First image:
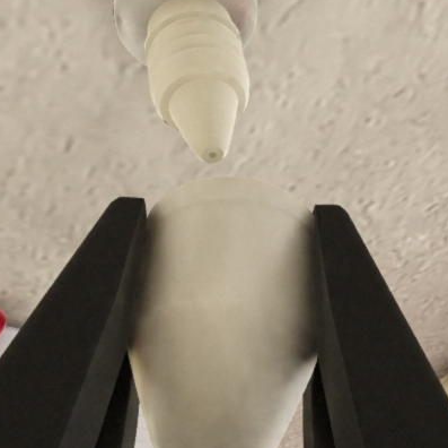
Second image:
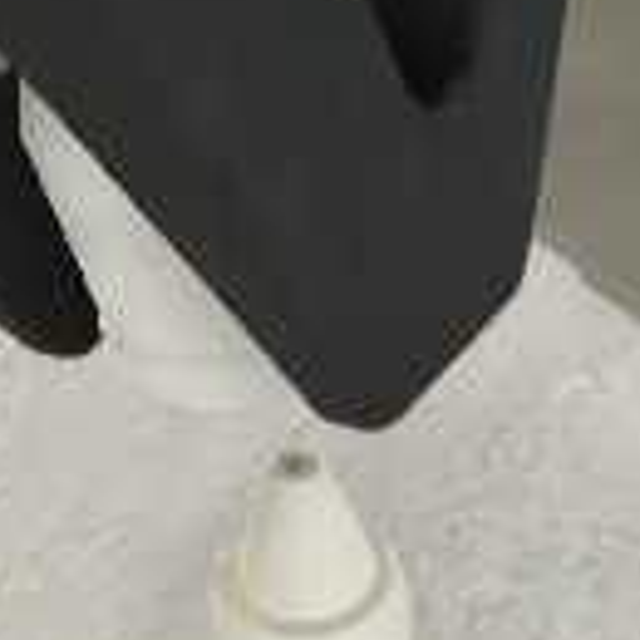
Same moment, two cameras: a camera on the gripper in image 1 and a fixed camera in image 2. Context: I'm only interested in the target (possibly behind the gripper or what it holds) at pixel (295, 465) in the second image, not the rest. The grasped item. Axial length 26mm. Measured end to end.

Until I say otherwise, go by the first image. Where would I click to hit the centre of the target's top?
[212, 154]

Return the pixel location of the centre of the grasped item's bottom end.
[233, 234]

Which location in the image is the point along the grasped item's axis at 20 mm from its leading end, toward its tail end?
[217, 408]

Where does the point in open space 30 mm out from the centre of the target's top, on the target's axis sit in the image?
[263, 378]

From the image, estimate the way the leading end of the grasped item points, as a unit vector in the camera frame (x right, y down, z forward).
[0.03, -0.67, 0.74]

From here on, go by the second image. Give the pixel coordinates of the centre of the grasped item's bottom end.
[284, 306]

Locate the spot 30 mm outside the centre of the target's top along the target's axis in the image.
[247, 11]

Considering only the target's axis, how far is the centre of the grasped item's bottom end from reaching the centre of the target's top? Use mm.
12 mm

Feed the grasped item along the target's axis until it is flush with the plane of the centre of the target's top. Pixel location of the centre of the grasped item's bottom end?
[298, 469]

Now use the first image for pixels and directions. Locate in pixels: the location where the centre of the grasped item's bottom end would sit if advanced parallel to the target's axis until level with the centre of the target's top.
[215, 155]

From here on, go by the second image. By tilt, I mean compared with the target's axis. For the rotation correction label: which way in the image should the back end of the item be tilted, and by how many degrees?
Right, 12°

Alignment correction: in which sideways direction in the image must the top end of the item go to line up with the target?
Right

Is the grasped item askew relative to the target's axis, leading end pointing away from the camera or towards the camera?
Towards

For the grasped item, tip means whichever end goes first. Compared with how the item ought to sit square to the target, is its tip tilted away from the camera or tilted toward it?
Toward it
